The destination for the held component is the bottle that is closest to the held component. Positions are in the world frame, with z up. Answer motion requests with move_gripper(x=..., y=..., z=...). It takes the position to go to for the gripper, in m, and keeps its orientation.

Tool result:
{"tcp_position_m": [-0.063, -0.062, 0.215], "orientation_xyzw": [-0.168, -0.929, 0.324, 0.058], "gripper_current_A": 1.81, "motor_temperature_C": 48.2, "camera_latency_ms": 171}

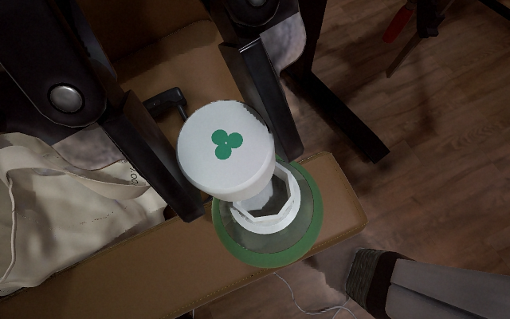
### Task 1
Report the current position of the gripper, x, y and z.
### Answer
[-0.063, -0.062, 0.215]
